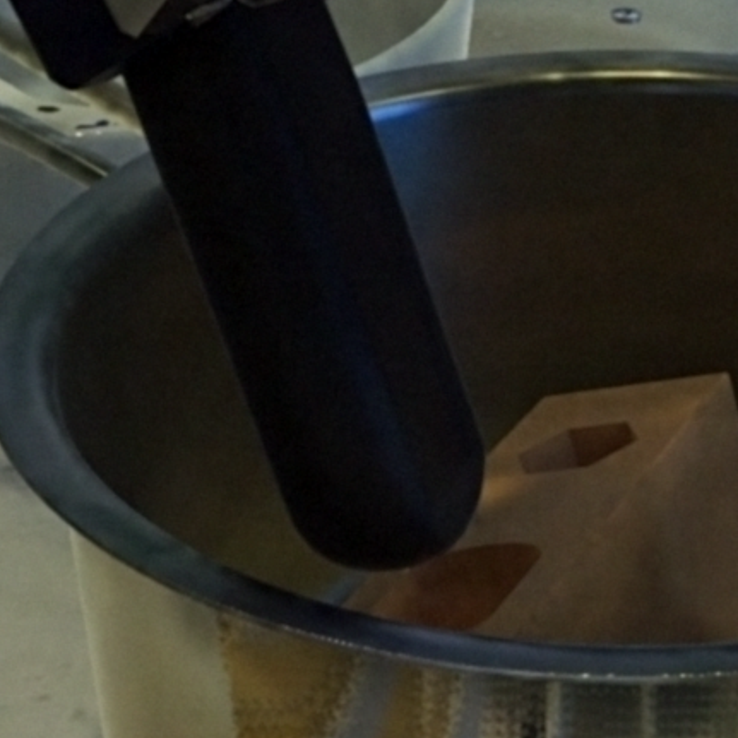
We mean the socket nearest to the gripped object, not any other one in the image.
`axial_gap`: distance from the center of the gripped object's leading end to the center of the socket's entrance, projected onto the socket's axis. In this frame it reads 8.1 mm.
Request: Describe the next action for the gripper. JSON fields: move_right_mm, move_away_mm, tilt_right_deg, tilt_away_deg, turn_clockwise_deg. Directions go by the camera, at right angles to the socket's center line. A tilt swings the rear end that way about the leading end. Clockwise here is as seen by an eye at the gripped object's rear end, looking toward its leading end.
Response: {"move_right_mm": 2.2, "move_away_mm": 6.6, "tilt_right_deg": 3, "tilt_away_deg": -3, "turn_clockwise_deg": 0}
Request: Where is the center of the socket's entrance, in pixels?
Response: [448, 592]
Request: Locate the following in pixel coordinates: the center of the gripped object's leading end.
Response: [420, 560]
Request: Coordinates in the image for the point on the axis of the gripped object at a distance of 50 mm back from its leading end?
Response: [280, 202]
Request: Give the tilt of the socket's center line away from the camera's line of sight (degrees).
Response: 69 deg
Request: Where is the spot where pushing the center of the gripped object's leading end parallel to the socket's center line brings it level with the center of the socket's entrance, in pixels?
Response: [437, 614]
